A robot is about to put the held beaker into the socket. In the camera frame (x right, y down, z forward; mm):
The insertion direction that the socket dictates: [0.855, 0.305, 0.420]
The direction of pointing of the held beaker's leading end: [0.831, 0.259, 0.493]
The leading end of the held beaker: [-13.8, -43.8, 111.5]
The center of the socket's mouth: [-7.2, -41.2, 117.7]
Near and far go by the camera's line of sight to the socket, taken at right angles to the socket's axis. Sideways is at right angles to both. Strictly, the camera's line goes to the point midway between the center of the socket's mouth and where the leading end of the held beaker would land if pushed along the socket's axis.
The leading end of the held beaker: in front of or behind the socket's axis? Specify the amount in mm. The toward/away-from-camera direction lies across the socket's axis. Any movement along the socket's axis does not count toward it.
2 mm in front
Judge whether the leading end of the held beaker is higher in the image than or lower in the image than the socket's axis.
higher
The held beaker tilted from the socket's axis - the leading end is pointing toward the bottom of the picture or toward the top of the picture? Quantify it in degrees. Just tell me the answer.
0.5° up
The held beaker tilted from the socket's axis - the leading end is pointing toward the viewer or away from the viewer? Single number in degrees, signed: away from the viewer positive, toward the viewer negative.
+5.1
